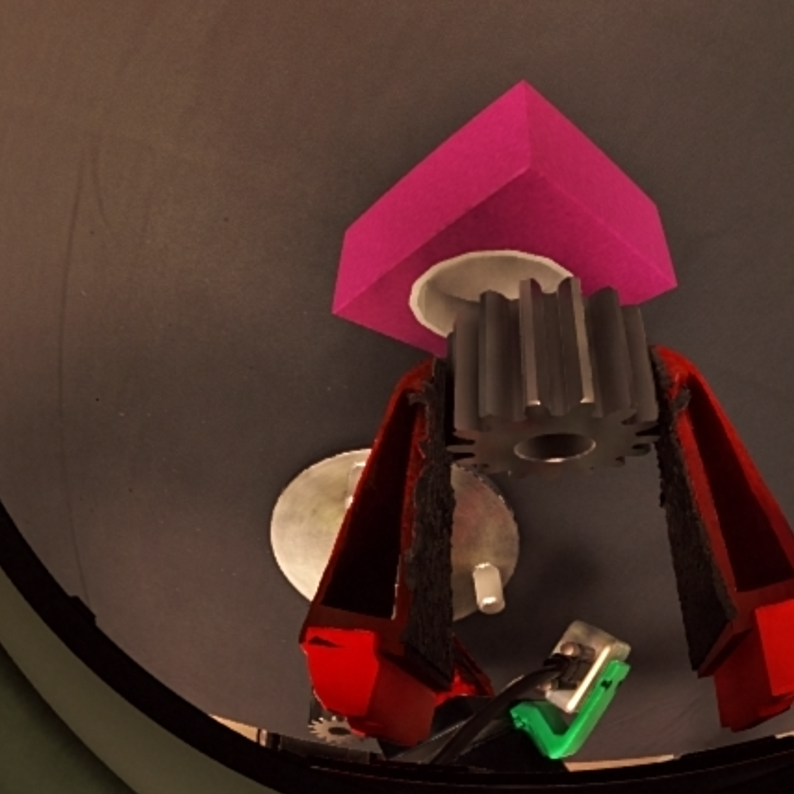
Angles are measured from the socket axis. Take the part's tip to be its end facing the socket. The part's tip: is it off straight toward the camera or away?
Away, by 4°.

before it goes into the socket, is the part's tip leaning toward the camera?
no

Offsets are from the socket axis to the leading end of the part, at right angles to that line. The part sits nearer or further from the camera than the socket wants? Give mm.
Nearer, 29 mm.

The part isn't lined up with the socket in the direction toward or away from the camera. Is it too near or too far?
Too near

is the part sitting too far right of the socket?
yes

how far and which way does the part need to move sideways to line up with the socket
12 mm left

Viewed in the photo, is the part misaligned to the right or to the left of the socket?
Right
